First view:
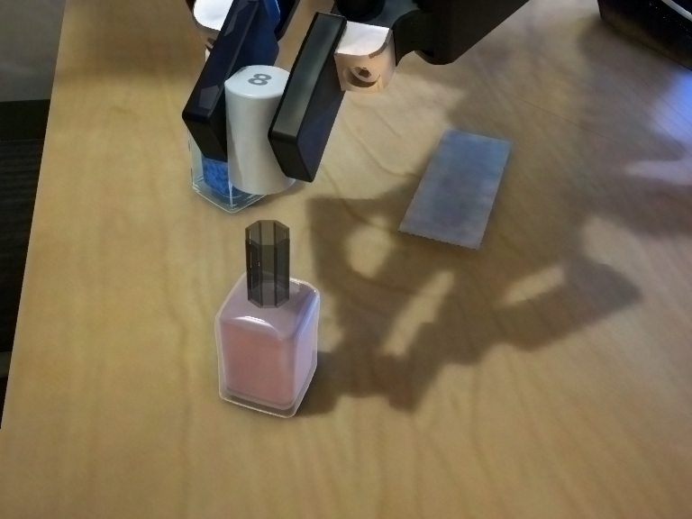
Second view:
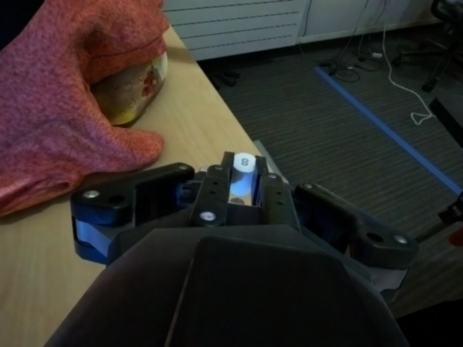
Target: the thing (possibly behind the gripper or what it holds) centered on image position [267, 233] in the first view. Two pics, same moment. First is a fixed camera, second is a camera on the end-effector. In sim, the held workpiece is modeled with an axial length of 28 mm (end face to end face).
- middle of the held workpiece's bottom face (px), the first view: (262, 176)
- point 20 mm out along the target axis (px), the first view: (266, 174)
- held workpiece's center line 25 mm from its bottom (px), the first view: (260, 88)
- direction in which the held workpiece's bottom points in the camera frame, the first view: [-0.05, 0.77, 0.63]
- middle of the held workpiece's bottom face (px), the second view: (239, 185)
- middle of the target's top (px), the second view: (236, 204)
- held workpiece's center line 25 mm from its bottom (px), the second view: (244, 164)
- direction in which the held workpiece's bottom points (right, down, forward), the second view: [-0.09, 0.61, 0.79]
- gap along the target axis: 21 mm
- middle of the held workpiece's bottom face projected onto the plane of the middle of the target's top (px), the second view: (237, 201)
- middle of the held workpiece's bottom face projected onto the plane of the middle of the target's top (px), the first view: (263, 239)
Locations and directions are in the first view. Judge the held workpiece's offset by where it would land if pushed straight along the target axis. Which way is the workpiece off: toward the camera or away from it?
Toward the camera, 3 mm.
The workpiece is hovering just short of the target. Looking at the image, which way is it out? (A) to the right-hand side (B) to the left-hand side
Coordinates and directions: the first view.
B
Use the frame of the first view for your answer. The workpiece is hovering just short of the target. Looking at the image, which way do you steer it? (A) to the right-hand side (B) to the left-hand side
A
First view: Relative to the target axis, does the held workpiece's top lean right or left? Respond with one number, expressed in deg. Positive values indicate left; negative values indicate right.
0
